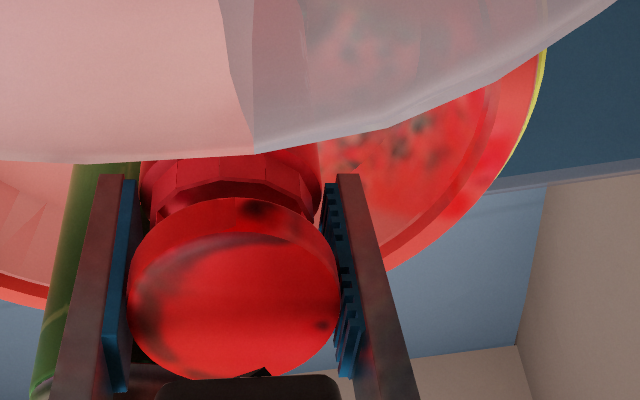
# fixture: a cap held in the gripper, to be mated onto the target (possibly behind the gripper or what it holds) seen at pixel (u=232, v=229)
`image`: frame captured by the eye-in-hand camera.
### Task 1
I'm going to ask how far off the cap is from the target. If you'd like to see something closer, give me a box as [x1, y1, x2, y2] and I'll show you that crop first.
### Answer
[70, 80, 360, 370]
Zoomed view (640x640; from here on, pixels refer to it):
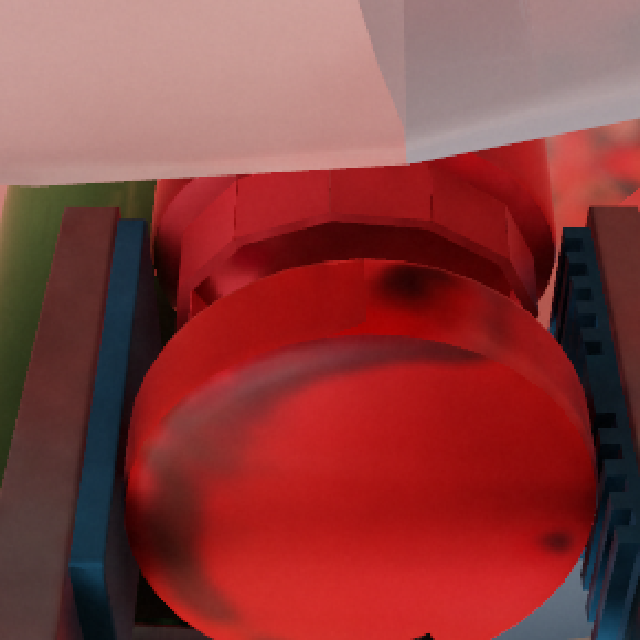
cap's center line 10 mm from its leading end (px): (365, 506)
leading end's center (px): (364, 438)
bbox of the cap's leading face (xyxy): [131, 255, 586, 593]
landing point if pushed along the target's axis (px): (363, 310)
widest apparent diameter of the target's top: 360 px
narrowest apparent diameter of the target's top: 212 px
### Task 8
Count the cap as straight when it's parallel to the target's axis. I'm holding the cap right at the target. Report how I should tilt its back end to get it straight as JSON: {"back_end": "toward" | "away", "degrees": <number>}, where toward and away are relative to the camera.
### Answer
{"back_end": "away", "degrees": 16.1}
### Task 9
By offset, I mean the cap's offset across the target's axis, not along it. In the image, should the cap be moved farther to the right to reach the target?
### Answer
No
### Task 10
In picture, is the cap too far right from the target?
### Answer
Yes
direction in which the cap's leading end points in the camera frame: [-0.12, -0.58, 0.81]
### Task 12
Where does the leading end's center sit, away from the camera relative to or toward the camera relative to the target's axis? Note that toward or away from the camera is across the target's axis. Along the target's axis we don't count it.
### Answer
toward
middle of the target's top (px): (358, 330)
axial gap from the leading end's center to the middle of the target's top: 16.9 mm
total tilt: 16.1°
